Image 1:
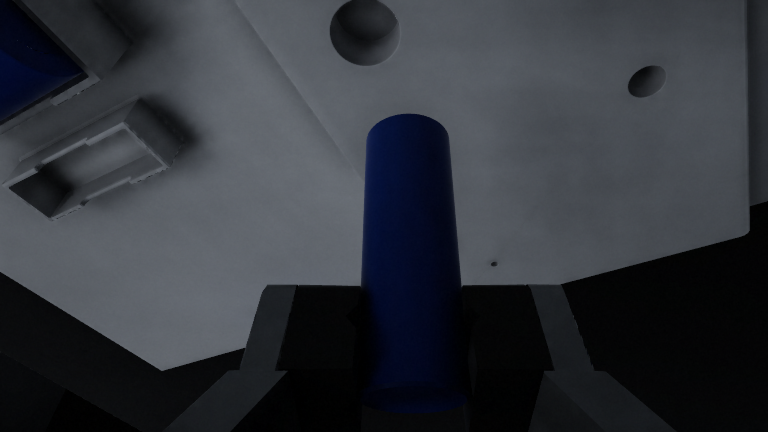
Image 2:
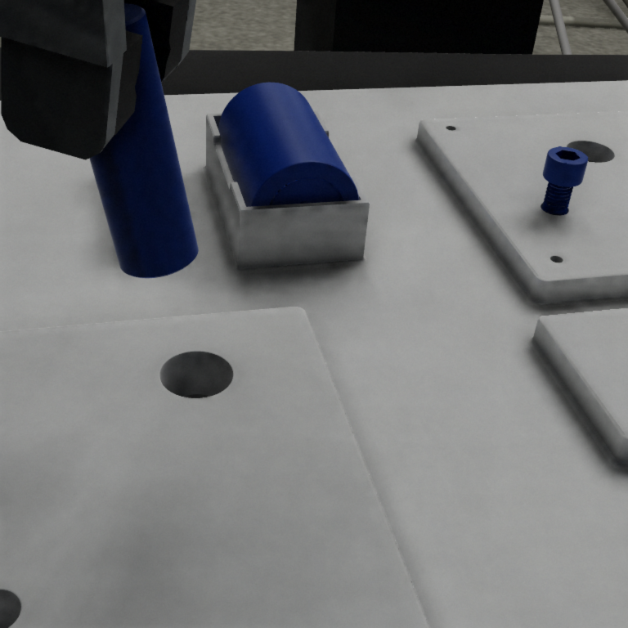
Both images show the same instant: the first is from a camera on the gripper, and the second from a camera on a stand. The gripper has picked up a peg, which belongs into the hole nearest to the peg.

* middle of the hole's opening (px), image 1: [365, 34]
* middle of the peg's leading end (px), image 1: [407, 141]
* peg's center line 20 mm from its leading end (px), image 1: [409, 228]
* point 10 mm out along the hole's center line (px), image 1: [363, 53]
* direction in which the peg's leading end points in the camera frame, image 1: [0.01, -0.83, 0.56]
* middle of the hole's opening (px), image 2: [196, 373]
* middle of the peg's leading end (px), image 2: [159, 258]
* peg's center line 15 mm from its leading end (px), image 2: [142, 192]
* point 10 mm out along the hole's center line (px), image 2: [196, 339]
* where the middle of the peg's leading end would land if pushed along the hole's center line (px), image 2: [163, 396]
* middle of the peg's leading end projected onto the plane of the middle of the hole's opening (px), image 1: [405, 51]
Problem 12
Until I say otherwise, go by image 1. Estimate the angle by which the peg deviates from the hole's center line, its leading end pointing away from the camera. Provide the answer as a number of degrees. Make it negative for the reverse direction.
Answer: -11
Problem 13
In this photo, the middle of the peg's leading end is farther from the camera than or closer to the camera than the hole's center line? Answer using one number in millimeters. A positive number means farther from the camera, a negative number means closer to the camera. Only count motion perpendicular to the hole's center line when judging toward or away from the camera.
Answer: 4
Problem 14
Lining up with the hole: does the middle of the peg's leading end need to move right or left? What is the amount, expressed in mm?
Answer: 10 mm left
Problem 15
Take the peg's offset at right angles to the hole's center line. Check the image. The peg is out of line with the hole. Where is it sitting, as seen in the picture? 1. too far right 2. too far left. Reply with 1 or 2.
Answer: 1
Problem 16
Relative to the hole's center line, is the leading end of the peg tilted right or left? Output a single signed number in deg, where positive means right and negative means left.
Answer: -1
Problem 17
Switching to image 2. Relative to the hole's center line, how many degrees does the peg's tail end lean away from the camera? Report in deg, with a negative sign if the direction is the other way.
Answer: 3
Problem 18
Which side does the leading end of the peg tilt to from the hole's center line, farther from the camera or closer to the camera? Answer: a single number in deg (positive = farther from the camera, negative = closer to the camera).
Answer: -3
